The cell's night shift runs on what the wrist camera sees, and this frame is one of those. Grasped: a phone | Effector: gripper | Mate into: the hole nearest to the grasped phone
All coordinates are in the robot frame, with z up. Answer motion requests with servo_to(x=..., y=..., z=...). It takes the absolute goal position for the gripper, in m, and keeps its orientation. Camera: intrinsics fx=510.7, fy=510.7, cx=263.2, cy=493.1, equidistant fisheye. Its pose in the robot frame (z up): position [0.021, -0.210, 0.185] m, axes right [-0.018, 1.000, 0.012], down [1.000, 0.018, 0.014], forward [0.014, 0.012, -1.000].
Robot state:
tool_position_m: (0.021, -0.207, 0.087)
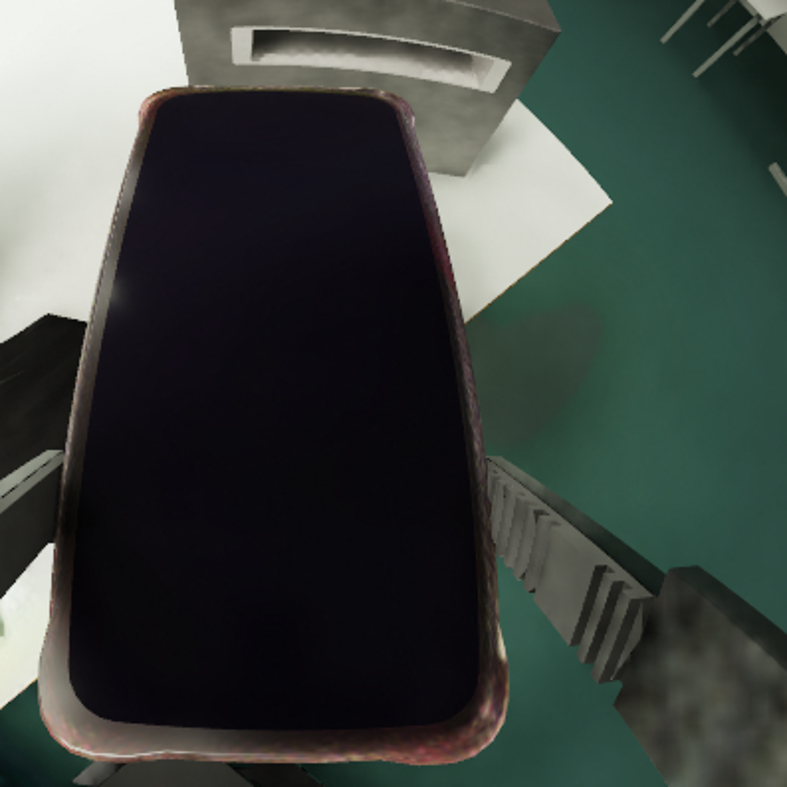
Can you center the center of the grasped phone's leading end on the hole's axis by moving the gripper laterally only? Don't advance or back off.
servo_to(x=0.021, y=-0.174, z=0.090)
